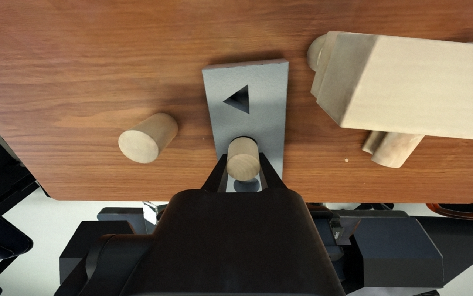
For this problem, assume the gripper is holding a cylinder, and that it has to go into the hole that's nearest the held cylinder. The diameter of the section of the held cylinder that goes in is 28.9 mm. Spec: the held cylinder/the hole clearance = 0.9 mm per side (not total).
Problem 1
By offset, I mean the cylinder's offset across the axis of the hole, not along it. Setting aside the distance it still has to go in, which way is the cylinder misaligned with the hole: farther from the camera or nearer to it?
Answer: Nearer

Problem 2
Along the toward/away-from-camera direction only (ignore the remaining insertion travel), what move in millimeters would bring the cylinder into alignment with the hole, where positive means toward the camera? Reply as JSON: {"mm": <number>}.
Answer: {"mm": -3}
